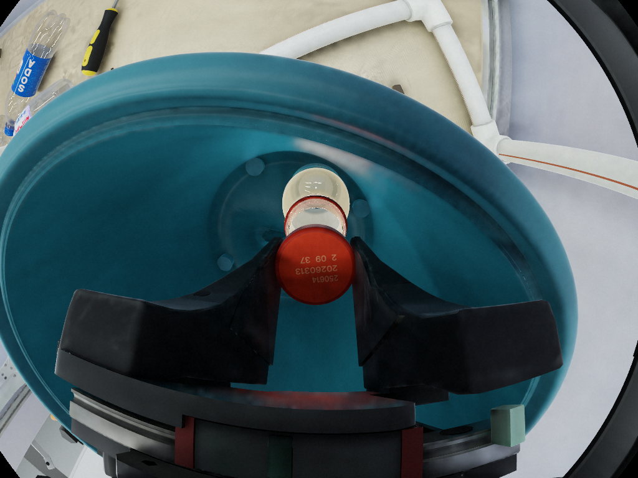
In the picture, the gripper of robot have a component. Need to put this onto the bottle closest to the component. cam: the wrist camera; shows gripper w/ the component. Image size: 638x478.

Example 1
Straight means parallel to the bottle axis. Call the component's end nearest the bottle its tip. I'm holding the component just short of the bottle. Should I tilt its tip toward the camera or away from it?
Toward the camera.
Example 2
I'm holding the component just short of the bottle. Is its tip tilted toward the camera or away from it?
Away from the camera.
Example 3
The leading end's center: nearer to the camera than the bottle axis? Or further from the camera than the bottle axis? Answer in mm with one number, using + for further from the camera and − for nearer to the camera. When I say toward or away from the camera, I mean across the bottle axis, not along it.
6.0
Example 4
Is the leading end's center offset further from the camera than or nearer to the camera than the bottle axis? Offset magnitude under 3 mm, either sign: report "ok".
further
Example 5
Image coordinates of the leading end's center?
(315, 262)
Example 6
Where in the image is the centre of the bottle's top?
(315, 233)
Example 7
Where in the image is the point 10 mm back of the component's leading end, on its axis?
(315, 267)
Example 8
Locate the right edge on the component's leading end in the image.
(353, 262)
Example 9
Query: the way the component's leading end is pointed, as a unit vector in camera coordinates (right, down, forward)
[-0.02, -0.17, 0.99]
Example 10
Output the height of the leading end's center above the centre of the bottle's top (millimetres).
26.0
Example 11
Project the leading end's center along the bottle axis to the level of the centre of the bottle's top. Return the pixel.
(315, 242)
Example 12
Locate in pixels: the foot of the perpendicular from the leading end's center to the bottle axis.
(315, 251)
